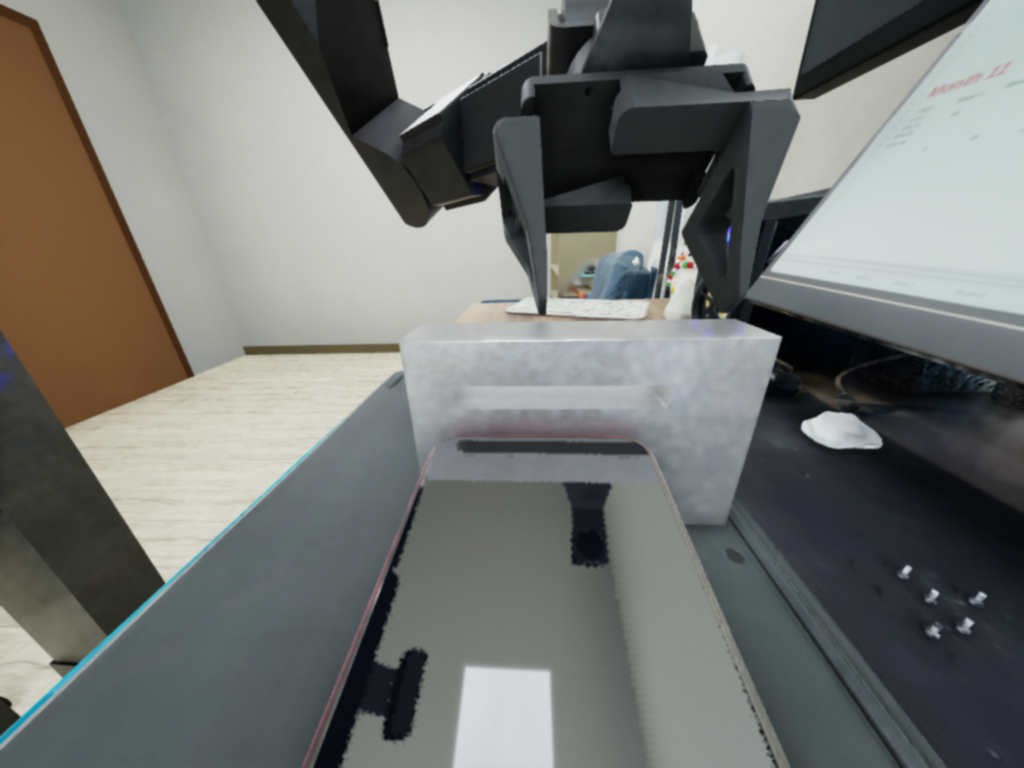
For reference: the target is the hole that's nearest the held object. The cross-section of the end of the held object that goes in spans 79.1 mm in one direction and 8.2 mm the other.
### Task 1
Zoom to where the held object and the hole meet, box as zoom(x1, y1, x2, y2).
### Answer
zoom(250, 248, 770, 768)
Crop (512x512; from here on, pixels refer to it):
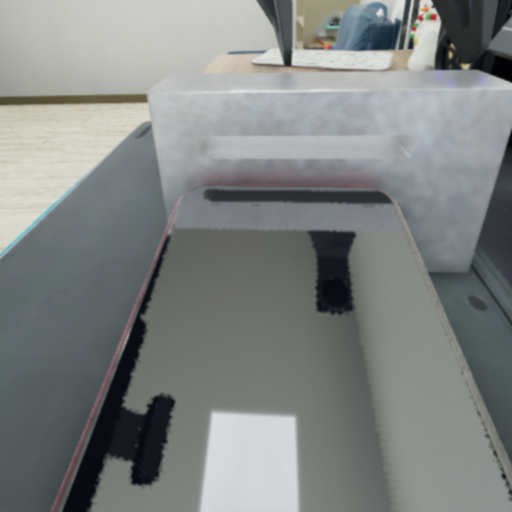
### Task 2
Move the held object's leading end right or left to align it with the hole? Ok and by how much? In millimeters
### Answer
right, 9.0 mm
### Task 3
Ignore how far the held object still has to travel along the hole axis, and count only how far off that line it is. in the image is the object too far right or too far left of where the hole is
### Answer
too far left
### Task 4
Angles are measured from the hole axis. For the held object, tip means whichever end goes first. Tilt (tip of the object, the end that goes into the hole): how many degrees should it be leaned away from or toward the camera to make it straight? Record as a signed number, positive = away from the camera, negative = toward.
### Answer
8°
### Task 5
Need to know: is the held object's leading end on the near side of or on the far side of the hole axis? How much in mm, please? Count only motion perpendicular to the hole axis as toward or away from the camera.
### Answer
far side, 16.0 mm
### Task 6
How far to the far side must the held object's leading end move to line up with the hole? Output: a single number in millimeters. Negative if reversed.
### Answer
-16.0
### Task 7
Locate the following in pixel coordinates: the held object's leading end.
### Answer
(284, 189)
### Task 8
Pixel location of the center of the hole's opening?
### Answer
(303, 147)
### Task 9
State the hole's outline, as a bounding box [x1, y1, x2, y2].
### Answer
[195, 135, 417, 158]
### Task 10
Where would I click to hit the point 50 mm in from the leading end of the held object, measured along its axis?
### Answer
(290, 320)
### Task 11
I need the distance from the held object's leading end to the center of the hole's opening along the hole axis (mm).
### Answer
2.4 mm
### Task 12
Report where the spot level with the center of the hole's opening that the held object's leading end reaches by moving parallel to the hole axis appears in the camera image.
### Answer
(284, 186)
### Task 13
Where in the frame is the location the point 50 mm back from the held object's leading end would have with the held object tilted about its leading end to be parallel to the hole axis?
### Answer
(290, 303)
